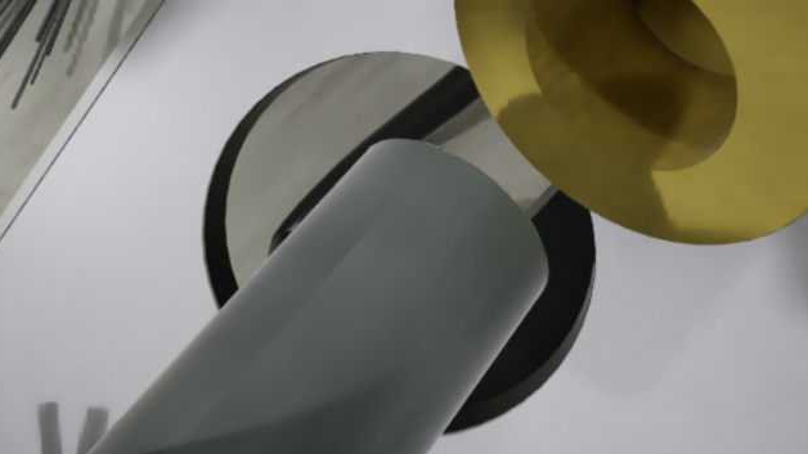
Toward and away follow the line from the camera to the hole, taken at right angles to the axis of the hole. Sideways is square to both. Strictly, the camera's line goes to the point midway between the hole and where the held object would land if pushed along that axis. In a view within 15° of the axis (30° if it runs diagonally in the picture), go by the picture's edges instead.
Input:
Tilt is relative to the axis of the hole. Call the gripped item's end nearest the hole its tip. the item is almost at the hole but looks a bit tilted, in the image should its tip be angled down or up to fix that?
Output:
its tip should be angled down.
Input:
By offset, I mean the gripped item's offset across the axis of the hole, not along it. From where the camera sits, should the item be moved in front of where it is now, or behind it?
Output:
in front
